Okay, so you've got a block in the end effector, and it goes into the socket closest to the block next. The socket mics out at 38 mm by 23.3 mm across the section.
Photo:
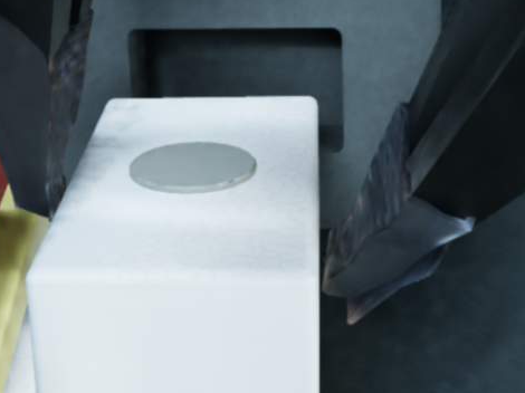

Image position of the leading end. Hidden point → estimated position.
(213, 154)
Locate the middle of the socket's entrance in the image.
(235, 91)
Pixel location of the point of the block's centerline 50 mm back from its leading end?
(187, 280)
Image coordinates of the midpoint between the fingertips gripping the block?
(188, 245)
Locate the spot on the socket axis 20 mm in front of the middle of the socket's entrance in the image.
(218, 132)
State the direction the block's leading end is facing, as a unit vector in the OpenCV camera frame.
[0.12, -0.33, 0.94]
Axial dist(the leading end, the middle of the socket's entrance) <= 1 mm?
No
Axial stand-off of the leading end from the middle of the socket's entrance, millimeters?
6.9 mm
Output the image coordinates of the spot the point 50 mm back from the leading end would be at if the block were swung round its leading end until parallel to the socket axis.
(158, 289)
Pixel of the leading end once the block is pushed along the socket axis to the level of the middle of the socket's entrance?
(219, 139)
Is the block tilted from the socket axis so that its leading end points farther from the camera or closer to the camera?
Farther
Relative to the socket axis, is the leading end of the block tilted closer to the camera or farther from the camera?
Farther
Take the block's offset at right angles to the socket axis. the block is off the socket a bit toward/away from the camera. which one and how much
away, 9.9 mm
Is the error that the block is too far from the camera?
Yes
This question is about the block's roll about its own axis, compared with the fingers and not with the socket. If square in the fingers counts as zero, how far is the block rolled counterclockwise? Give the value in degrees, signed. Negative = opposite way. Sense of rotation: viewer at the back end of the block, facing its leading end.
18
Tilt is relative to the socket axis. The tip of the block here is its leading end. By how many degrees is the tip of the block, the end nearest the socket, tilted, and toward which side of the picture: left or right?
4° to the left
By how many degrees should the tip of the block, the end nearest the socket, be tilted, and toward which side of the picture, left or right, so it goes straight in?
4° to the right
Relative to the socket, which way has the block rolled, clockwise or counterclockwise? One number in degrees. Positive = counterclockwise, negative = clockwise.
-1
